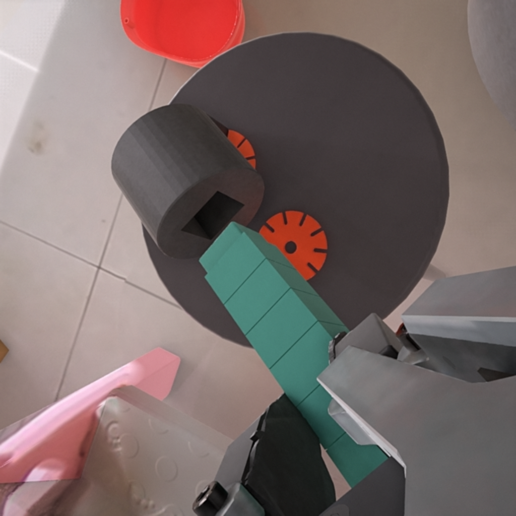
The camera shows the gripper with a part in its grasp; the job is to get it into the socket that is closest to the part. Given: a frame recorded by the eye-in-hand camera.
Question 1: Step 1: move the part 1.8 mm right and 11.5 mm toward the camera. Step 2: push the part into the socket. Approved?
Not yet. That move goes the wrong way. Swing the part's tail end 7 deg away from the camera, pivoting on its leading end. Shift the part 1.8 mm right and 11.5 mm away from the camera. Then push it straight in.
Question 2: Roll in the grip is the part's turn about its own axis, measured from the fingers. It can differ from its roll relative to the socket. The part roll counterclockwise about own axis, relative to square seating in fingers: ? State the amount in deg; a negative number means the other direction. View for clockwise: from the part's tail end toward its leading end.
7
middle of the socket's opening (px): (214, 217)
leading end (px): (230, 246)
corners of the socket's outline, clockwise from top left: (217, 190), (245, 204), (211, 240), (180, 230)
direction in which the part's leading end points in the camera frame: [-0.54, -0.66, 0.52]
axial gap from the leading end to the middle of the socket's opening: 21.0 mm
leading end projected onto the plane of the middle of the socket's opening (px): (200, 207)
